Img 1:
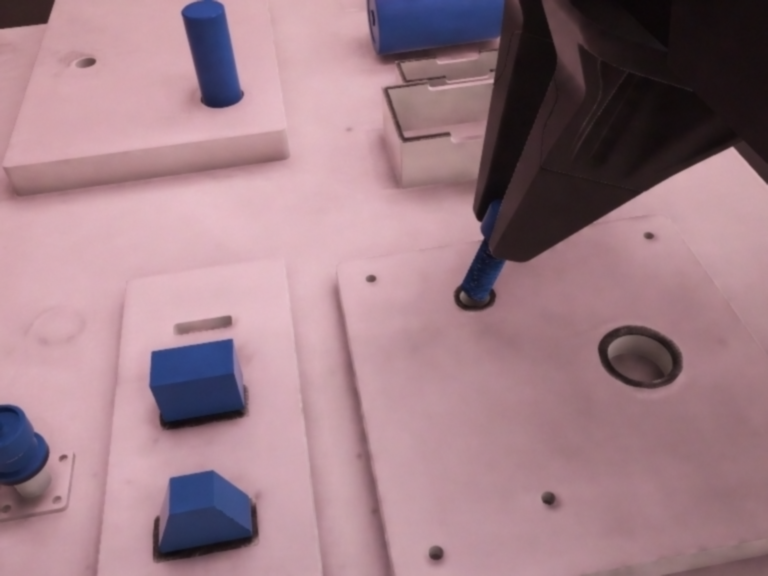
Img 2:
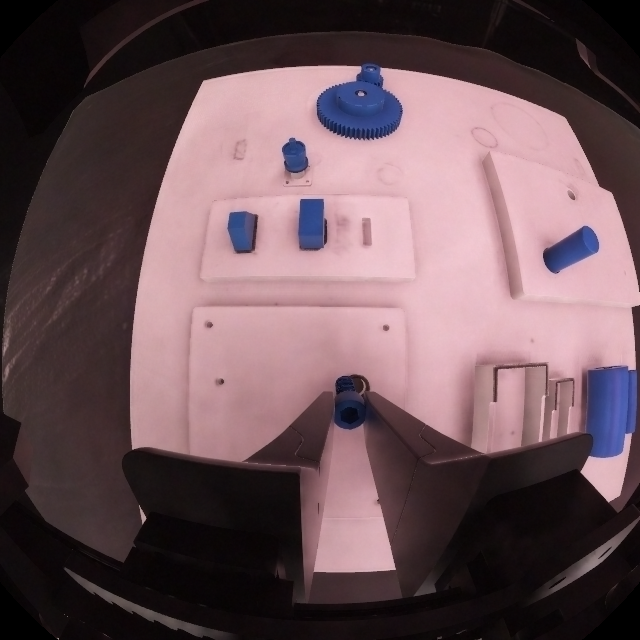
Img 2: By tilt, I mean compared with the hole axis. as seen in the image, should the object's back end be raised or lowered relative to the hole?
it should be raised.

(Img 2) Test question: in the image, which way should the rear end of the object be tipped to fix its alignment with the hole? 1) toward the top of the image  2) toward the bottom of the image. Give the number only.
1

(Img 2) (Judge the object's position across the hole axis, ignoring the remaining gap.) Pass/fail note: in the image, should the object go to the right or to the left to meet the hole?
To the right

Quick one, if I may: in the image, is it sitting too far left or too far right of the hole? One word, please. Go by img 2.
left

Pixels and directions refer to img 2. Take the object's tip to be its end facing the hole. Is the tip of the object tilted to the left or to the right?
The tip is tilted to the left.

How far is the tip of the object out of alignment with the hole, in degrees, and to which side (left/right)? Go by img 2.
2 degrees, left

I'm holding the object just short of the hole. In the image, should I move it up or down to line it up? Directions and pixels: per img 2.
down

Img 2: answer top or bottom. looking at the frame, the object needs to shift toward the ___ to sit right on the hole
bottom
